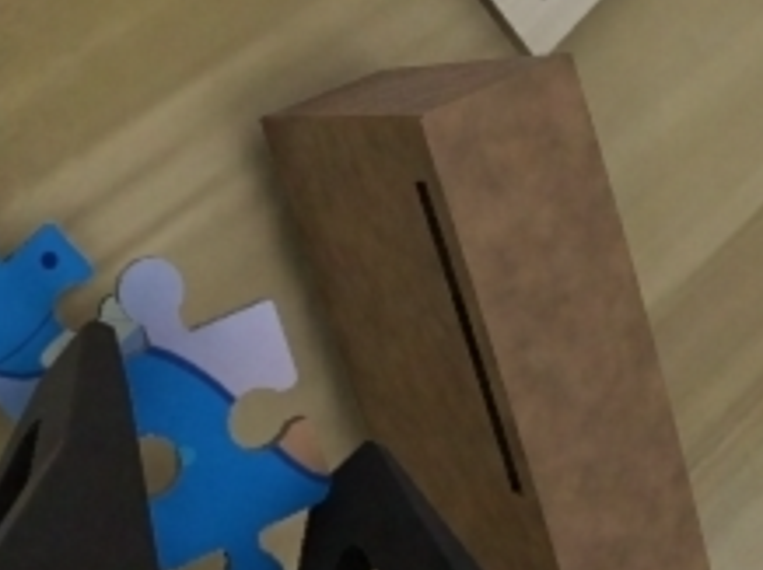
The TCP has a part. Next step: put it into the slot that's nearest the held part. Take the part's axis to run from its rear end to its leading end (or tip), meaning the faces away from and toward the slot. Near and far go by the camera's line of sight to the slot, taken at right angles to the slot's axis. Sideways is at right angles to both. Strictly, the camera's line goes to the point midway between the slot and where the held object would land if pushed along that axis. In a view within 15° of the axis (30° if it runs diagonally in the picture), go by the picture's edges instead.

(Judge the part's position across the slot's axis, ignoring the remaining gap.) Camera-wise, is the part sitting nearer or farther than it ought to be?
nearer

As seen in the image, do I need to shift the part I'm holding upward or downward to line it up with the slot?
downward

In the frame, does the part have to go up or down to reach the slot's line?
It has to go down in the frame.

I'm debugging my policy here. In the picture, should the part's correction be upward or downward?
Downward
